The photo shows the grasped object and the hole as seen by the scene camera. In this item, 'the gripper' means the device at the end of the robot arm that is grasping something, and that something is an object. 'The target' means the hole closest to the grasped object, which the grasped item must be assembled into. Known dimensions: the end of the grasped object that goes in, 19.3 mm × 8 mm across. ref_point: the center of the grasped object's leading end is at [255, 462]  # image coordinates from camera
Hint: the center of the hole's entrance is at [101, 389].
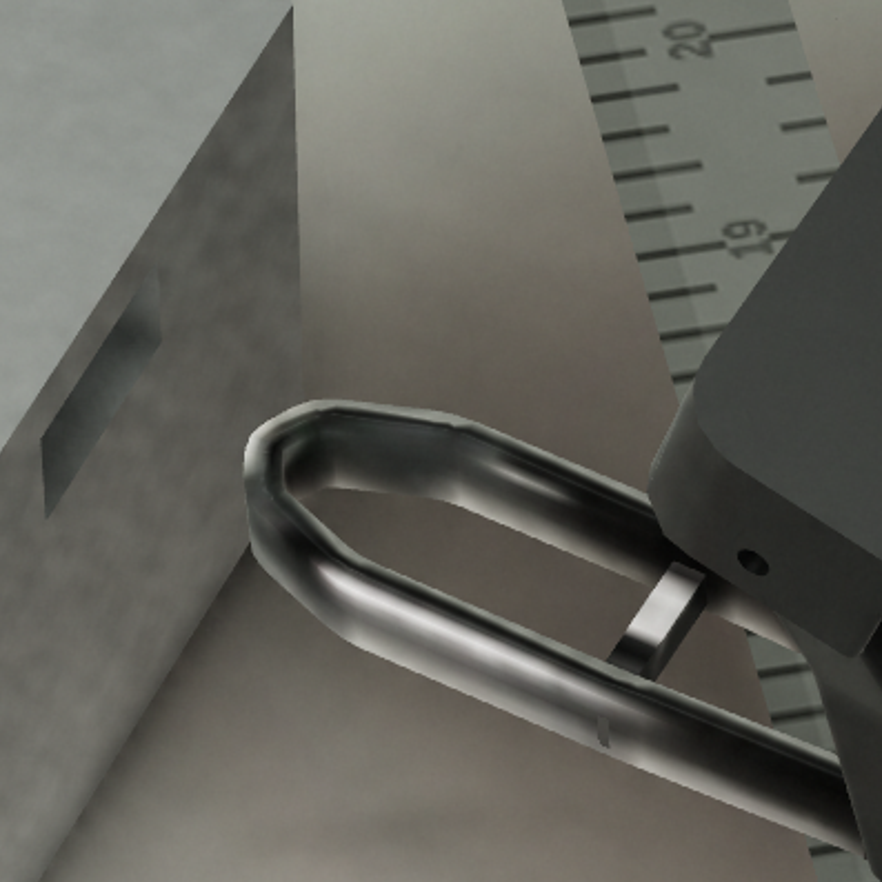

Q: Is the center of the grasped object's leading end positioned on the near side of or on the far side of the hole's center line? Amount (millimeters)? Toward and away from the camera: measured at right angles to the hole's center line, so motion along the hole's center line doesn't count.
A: 3 mm to the far side

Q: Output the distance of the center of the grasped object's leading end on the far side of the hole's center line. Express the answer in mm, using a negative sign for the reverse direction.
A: 3

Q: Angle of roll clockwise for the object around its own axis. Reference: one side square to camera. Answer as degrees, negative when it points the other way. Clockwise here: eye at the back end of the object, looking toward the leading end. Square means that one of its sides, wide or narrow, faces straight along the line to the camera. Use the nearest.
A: 32

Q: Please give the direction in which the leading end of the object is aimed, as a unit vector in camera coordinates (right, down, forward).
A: [-0.85, -0.39, 0.36]

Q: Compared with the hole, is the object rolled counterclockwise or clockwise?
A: Counterclockwise

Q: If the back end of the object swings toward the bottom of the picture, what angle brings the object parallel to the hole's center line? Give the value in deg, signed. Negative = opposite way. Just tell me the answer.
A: -5

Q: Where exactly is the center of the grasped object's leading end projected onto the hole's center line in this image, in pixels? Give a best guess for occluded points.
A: [252, 442]

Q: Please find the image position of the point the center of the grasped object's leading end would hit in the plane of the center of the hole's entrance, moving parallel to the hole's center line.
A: [105, 410]

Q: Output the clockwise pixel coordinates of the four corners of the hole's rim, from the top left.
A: [157, 258], [161, 342], [45, 521], [40, 438]

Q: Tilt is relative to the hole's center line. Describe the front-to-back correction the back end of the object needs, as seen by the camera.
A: Leaning away from the camera

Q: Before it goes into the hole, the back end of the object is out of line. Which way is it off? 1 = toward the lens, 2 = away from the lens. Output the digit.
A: 1
